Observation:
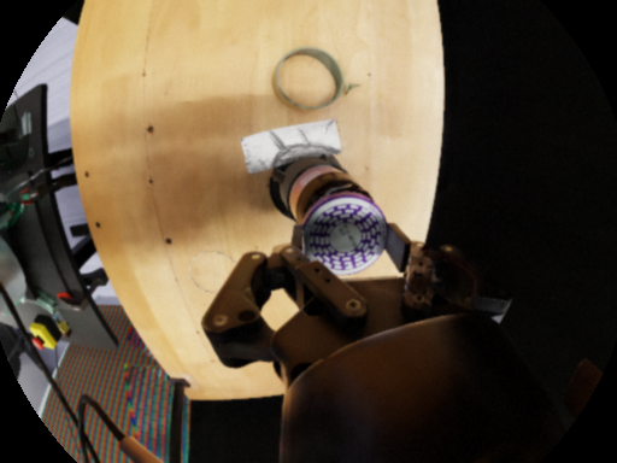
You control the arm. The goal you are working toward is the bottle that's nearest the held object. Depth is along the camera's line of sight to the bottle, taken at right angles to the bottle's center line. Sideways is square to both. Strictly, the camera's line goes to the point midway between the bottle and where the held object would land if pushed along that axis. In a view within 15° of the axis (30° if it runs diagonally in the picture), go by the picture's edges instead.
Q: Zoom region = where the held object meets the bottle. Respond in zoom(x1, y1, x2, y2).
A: zoom(250, 120, 410, 280)
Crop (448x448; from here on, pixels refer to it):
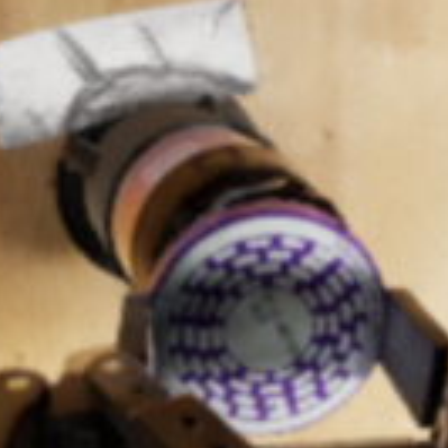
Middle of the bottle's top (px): (272, 286)
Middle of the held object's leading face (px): (264, 319)
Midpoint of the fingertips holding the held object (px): (262, 315)
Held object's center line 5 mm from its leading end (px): (267, 327)
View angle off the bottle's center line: 32.3°
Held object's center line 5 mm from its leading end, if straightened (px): (271, 327)
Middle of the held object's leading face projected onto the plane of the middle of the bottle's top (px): (248, 300)
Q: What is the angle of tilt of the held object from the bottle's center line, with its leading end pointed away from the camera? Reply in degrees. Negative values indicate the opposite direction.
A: 8.9
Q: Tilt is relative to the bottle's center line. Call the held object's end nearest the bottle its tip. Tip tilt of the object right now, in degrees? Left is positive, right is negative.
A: -8.5°
